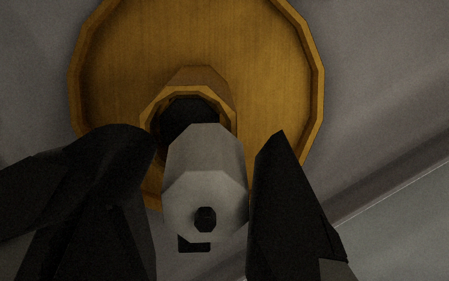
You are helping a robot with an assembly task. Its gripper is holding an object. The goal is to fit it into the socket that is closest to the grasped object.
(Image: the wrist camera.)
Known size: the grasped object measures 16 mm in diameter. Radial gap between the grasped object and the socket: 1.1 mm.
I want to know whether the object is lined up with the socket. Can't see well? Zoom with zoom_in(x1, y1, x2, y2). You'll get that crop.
zoom_in(90, 30, 330, 270)
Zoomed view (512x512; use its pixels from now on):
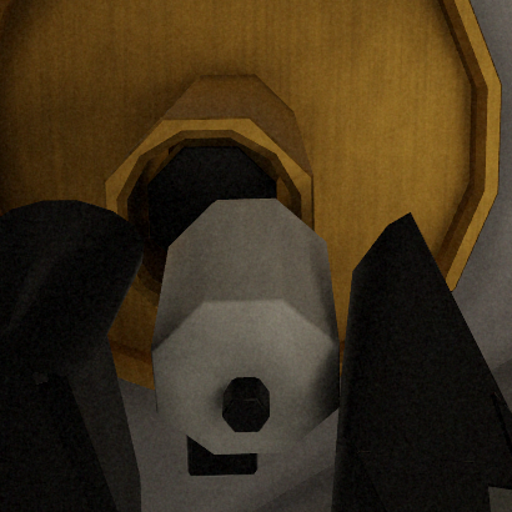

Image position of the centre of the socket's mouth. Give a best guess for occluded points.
(209, 221)

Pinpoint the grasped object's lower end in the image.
(249, 258)

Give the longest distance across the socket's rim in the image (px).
176

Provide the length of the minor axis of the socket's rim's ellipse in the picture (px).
169

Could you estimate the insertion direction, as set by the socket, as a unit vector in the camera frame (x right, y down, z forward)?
[-0.02, -0.22, 0.97]

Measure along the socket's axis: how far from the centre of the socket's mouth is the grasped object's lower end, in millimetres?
Can't tell exactly when looking along the axis: about 0 to 9 mm. A look from the side would help.

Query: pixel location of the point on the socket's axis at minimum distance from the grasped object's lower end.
(207, 231)

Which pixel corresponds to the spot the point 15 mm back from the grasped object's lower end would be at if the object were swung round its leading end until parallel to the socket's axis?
(247, 299)

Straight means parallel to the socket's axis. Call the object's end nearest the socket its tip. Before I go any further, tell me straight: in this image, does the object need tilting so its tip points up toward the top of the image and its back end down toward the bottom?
No

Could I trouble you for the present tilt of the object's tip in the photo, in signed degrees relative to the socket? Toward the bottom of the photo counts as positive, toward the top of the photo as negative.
-14°

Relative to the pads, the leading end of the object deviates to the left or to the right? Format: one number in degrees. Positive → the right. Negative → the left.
-1

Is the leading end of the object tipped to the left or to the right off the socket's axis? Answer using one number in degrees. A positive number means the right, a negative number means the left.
0

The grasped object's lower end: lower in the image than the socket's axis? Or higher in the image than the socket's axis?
lower

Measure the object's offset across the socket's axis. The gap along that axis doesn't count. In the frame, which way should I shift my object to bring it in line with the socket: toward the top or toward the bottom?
top
